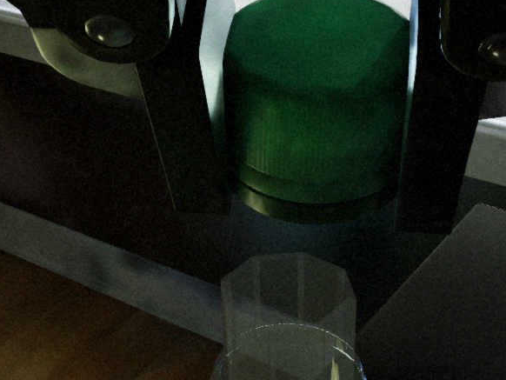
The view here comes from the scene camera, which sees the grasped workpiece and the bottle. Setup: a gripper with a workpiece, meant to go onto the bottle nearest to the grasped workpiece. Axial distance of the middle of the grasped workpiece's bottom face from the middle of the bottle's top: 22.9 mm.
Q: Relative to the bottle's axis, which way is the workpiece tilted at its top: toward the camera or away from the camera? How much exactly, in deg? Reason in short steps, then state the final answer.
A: If it were straight, the workpiece would be seen about 61° from end-on
It's seen about 50° from end-on
Its top leans 61 - 50 = 11° toward the camera, so its leading end points away from the camera
So: Toward, 11°

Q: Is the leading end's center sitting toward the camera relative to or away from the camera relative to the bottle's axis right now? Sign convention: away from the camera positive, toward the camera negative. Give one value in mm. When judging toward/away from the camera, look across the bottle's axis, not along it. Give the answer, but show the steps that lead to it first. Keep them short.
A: Leading end at x=313, y=163, bottle at x=286, y=289
Gap along the axis ≈ 22.9 mm
Pushed straight on, it lands at x=312, y=297
Its miss has a component of 7.6 px toward the camera
Scale that way ≈ 3.95 px/mm
Offset = 7.6 / 3.95 = 1.9 mm
So: -1.9

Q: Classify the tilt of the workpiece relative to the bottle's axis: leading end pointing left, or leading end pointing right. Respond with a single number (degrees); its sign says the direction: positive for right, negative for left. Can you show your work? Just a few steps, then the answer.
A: Leading end at x=313, y=163
20 mm back along its center line: x=318, y=40
If it were straight, that would be at x=314, y=26
The difference has a component of 3.0 px right
At about 7.96 px/mm, that's 3.0 / 7.96 = 0.4 mm
Its top leans asin(0.4 / 20) = 1° that way, so its leading end points left
So: -1
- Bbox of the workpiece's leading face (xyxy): [222, 109, 406, 226]
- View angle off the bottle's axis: 54°
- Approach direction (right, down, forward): [0.05, 0.87, 0.48]
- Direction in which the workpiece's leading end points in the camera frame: [0.05, 0.76, 0.64]
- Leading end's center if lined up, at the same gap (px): x=285, y=157
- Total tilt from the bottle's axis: 11°
